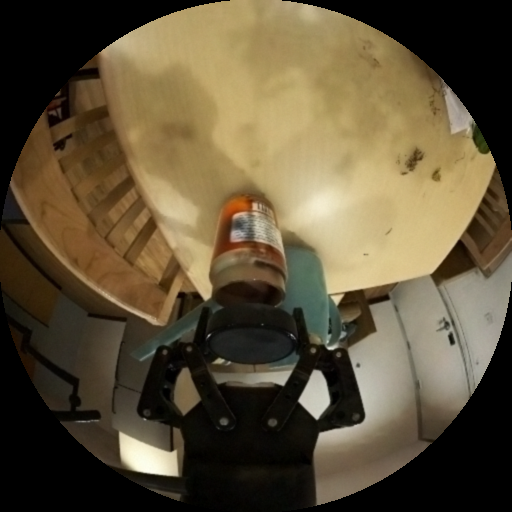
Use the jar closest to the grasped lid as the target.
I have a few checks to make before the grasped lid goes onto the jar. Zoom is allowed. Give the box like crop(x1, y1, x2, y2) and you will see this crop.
crop(160, 220, 310, 370)
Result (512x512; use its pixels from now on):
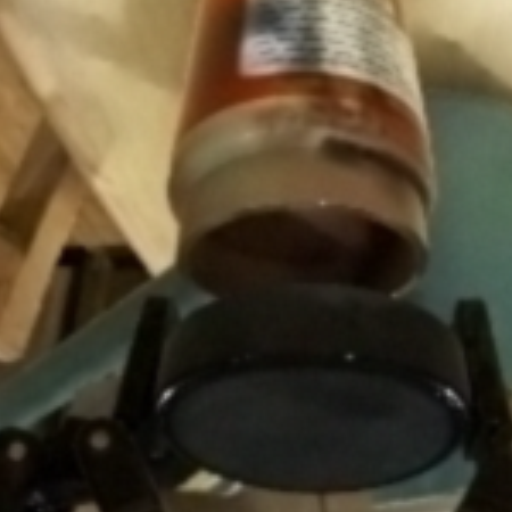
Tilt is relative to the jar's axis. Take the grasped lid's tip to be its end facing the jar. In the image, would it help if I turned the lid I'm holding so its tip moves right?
No
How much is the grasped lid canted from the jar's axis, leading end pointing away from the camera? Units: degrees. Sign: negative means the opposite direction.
15
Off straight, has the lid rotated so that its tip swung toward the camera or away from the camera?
Away from the camera
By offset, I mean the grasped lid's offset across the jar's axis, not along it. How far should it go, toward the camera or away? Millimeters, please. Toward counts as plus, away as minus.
+4 mm
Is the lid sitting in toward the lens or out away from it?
out
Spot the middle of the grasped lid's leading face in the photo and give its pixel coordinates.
[313, 378]
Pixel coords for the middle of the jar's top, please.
[302, 272]
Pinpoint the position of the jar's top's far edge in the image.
[303, 320]
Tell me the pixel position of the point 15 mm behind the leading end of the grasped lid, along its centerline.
[312, 432]
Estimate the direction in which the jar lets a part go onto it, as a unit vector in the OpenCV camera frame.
[-0.03, -0.75, 0.66]
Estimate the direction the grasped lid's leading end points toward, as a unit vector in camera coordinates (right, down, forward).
[0.00, -0.56, 0.83]
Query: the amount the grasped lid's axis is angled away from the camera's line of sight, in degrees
59°
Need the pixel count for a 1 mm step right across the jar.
3.8
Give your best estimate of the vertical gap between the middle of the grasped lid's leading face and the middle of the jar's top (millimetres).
28 mm
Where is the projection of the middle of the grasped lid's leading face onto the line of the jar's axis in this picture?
[303, 374]
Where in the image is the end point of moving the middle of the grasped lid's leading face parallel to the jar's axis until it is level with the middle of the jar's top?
[311, 278]
